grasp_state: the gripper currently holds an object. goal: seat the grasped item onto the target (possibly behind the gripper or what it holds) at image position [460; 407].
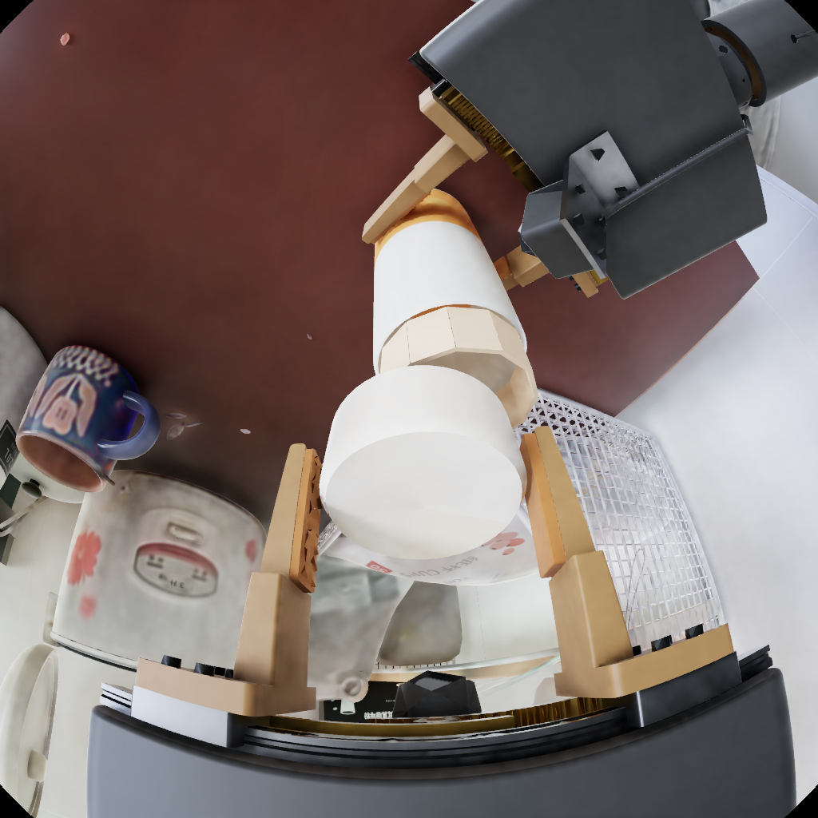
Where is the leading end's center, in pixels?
[420, 444]
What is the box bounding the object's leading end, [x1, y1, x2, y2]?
[330, 365, 509, 502]
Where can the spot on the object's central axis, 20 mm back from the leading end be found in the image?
[424, 497]
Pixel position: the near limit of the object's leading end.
[406, 366]
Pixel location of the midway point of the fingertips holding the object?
[421, 453]
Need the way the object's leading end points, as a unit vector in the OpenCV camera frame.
[-0.01, -0.59, 0.81]
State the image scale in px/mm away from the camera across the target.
2.1
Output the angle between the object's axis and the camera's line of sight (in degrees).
41°
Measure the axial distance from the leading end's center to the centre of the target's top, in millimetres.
9.9 mm
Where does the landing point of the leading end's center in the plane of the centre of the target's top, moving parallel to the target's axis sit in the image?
[418, 417]
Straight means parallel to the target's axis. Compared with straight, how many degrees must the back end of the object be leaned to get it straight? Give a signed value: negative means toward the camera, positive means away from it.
+15°
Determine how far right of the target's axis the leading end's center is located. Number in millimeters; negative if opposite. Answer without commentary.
-12.9
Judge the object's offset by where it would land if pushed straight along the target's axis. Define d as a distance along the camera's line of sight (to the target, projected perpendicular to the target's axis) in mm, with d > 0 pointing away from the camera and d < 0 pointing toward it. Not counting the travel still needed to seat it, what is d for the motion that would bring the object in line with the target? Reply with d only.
-1.8
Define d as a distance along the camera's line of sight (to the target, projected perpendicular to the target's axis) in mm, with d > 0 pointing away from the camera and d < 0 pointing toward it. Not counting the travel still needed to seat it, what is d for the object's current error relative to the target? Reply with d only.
1.8
